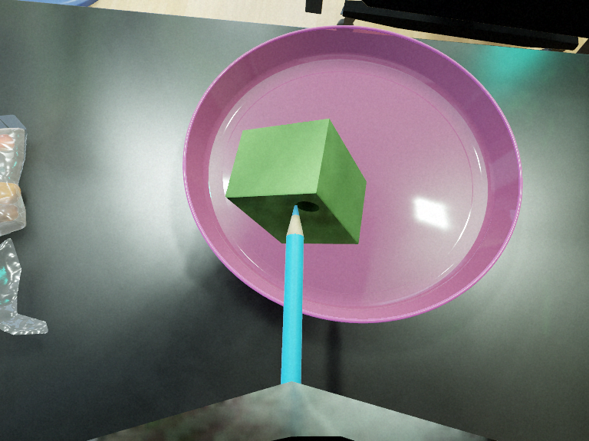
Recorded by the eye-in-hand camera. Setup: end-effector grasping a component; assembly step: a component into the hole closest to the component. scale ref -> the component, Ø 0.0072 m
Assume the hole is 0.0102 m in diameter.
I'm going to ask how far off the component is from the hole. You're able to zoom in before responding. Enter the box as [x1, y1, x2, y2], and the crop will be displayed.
[250, 160, 360, 270]
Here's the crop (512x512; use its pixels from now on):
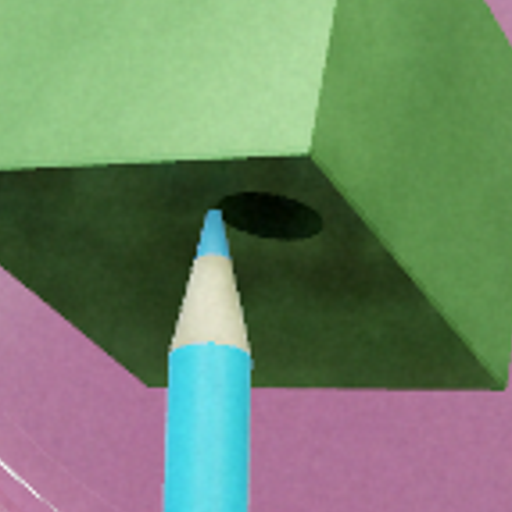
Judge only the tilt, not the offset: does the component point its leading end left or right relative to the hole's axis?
Left
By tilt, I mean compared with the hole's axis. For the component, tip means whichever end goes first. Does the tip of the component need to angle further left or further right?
Further right
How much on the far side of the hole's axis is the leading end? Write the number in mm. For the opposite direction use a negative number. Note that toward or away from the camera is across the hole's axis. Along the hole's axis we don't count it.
-4.1
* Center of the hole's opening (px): (269, 216)
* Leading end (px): (214, 209)
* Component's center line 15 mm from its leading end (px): (209, 363)
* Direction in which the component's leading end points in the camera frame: [0.03, -0.92, 0.40]
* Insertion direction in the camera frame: [0.18, -0.91, 0.38]
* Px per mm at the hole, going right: 10.8
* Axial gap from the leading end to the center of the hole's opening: 2.1 mm
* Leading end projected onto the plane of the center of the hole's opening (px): (218, 188)
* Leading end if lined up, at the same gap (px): (265, 237)
